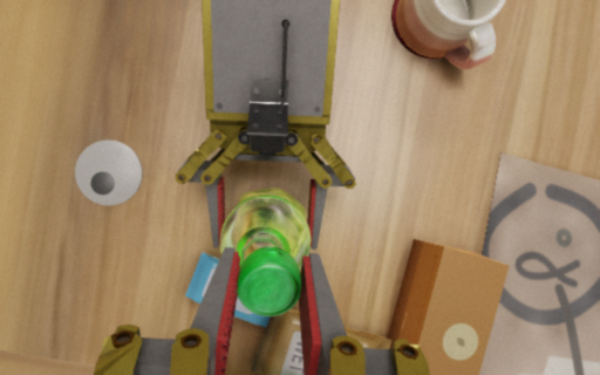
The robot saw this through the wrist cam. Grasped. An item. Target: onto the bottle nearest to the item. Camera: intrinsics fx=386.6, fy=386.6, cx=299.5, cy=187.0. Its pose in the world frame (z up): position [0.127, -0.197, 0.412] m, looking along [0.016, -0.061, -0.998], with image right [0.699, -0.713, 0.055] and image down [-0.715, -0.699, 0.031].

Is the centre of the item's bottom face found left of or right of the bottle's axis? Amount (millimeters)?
Right, 5 mm

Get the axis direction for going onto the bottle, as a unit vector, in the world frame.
[0.00, 0.00, -1.00]

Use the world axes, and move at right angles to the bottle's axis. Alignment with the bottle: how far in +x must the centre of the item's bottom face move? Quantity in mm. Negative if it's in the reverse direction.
-3

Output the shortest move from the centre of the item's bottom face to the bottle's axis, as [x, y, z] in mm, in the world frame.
[-2.8, 4.0, 0.0]

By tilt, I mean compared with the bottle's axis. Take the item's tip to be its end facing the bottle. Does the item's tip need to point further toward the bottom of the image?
Yes

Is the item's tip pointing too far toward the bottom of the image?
No

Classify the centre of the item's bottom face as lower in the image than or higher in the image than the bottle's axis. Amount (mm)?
Lower, 1 mm

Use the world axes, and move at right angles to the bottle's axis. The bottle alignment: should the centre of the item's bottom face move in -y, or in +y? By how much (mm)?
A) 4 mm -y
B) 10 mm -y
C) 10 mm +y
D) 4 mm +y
D
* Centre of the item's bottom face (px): (269, 271)
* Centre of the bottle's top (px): (262, 258)
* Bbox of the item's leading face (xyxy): [241, 246, 298, 295]
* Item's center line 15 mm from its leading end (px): (269, 289)

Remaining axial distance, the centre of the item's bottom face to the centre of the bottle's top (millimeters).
Hard to tell when looking along the axis: roughly 9 to 32 mm. A side view would settle it.
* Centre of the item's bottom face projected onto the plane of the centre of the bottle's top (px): (270, 260)
